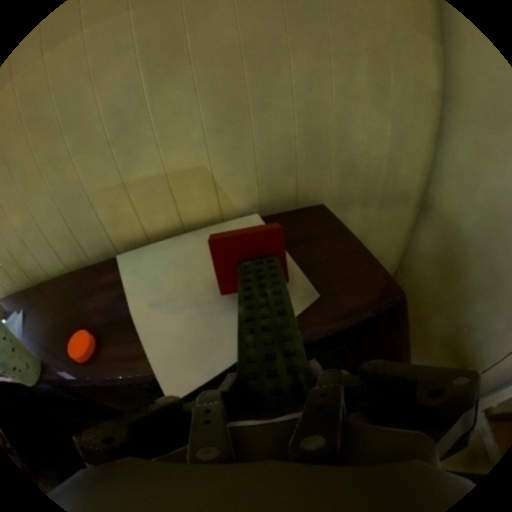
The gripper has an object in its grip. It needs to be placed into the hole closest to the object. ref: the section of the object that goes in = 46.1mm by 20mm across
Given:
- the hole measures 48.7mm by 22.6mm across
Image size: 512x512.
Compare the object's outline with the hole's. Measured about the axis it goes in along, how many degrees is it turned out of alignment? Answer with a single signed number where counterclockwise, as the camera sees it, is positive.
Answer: +3.1 degrees
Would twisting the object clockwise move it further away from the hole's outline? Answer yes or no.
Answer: No
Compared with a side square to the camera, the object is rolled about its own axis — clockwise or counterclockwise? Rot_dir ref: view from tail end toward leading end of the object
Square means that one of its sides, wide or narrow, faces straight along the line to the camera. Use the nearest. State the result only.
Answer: Counterclockwise
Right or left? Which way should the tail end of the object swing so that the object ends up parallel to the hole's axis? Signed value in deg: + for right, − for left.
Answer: +6.1
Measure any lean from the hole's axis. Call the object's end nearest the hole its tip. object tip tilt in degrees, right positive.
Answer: 6.1
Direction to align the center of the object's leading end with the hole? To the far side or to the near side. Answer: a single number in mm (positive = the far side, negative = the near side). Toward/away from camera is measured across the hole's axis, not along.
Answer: +6.4
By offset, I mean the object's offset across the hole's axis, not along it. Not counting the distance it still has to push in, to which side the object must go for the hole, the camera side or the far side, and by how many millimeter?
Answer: To the far side, 6.4 mm.
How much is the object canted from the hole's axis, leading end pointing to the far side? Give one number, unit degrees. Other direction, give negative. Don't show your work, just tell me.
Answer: -10.6
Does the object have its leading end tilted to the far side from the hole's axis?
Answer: No
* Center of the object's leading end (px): x=259, y=265
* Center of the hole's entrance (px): x=259, y=266
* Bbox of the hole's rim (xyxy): [237, 253, 280, 278]
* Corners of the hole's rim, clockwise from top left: x=237, y=261, x=278, y=253, x=280, y=271, x=241, y=278
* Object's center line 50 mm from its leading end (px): x=263, y=293
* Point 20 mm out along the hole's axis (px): x=261, y=272
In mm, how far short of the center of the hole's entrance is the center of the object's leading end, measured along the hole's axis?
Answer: Unclear from this far: about 0 to 24 mm. A closer look would help.
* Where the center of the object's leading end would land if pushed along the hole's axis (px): x=258, y=261
